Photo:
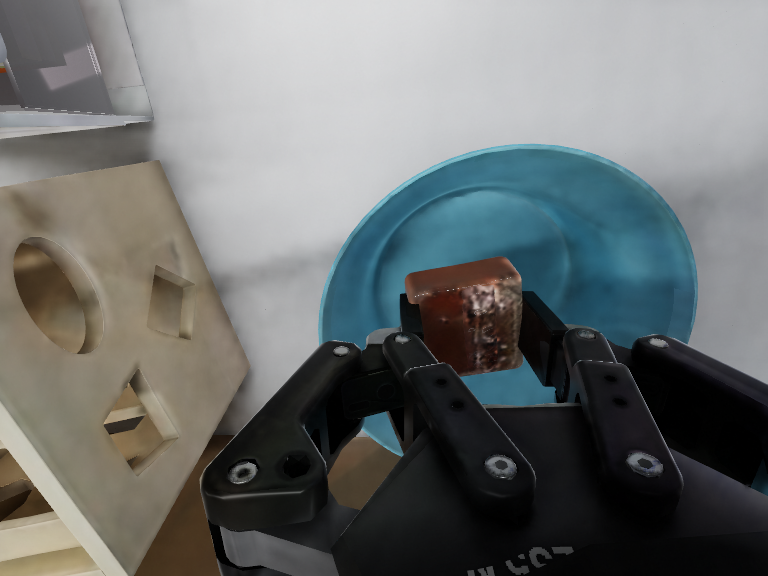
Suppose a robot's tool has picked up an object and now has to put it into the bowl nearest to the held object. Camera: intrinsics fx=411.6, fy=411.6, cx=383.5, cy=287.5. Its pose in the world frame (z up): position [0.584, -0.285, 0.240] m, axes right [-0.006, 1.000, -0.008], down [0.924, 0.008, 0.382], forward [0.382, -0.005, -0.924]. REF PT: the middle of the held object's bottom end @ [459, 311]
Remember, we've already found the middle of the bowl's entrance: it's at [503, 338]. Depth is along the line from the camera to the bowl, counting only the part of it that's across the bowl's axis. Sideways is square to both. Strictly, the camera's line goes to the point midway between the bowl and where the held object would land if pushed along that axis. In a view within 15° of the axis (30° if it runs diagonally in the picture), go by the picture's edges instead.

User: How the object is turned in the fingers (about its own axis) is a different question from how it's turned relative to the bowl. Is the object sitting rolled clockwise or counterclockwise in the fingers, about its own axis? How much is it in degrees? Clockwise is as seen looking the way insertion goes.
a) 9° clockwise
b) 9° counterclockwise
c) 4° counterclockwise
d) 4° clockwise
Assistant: b

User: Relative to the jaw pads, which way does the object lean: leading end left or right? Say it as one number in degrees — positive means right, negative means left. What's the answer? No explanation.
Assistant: 0

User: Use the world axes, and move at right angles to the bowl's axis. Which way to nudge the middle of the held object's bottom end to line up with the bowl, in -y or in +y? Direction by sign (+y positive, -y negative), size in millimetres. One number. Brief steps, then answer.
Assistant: Move right ≈ 12.9 mm, along [-0.45, 0.89, 0.00]
Move away from the camera ≈ 29.0 mm, along [0.89, 0.45, 0.00]
y: 12.9 × 0.89 + 29.0 × 0.45 = 24.5 mm
Final answer: 24.5

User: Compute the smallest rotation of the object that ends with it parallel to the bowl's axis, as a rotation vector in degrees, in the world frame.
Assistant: [0, -3, 0]

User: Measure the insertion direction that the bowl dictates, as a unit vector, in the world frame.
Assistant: [0.00, 0.00, -1.00]

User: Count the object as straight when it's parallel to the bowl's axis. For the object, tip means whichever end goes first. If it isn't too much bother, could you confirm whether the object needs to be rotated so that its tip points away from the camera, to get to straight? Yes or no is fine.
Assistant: Yes

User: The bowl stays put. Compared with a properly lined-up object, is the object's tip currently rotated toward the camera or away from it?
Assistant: The tip is rotated 3° toward the camera.

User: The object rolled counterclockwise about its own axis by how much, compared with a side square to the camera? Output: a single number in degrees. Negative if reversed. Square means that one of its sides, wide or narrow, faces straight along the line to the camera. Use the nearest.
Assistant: -10

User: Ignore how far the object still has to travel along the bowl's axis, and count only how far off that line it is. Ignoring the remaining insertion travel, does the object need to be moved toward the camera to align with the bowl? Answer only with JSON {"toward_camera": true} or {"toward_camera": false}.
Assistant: {"toward_camera": false}

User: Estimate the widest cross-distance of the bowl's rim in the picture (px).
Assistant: 375

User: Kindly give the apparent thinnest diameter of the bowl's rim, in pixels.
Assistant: 313

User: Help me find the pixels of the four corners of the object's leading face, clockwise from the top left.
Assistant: [399, 271], [508, 253], [513, 348], [415, 363]

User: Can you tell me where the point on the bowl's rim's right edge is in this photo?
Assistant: [687, 262]

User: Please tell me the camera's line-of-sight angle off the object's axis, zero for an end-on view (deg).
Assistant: 31

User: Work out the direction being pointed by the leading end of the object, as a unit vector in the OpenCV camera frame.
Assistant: [0.00, -0.43, 0.90]

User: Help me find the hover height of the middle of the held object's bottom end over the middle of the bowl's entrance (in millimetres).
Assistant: 13.3

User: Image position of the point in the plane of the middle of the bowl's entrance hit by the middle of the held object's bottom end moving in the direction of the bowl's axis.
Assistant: [454, 299]

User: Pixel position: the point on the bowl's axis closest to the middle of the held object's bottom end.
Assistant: [510, 352]
